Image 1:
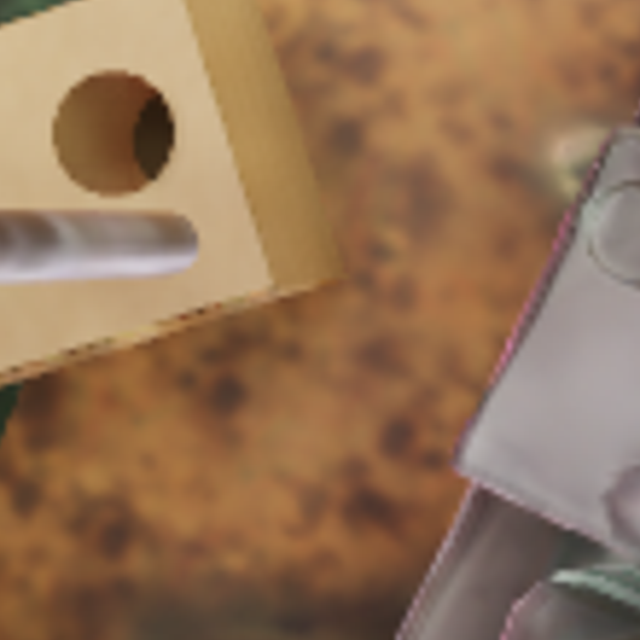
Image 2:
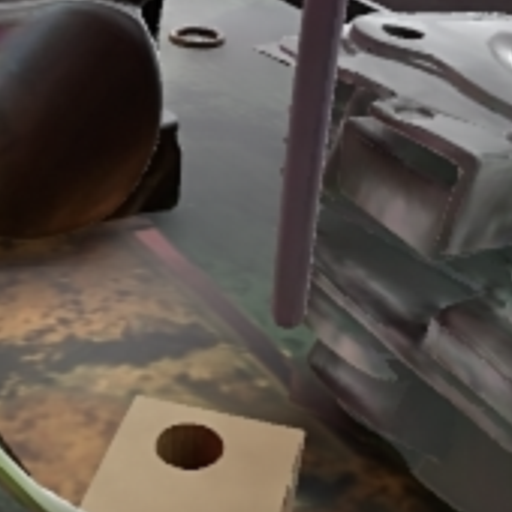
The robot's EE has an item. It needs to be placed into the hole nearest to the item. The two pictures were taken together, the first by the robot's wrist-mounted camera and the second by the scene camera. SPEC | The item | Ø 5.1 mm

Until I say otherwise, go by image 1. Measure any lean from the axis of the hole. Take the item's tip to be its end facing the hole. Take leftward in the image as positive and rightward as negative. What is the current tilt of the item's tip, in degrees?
-6°

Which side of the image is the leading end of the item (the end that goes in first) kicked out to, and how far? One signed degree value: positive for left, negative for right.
-6°

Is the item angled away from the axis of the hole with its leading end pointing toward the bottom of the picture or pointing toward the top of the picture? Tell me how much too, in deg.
1 deg down

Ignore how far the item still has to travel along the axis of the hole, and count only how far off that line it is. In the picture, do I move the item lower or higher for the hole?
Move it higher in the picture.

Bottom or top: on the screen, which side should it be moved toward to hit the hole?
top

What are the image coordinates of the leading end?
(173, 243)

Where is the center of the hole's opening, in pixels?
(113, 133)

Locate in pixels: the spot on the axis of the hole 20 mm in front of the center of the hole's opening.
(59, 128)

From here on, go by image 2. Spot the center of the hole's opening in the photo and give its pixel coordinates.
(189, 445)

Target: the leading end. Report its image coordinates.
(287, 319)

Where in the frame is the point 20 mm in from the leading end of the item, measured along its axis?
(299, 204)

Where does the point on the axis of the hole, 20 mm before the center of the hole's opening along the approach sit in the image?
(196, 343)

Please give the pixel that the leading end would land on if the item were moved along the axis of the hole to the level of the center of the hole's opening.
(270, 434)

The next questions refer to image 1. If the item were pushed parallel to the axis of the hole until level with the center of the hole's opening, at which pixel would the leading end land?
(226, 239)

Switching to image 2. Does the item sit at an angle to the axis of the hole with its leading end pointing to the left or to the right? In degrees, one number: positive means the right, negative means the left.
3
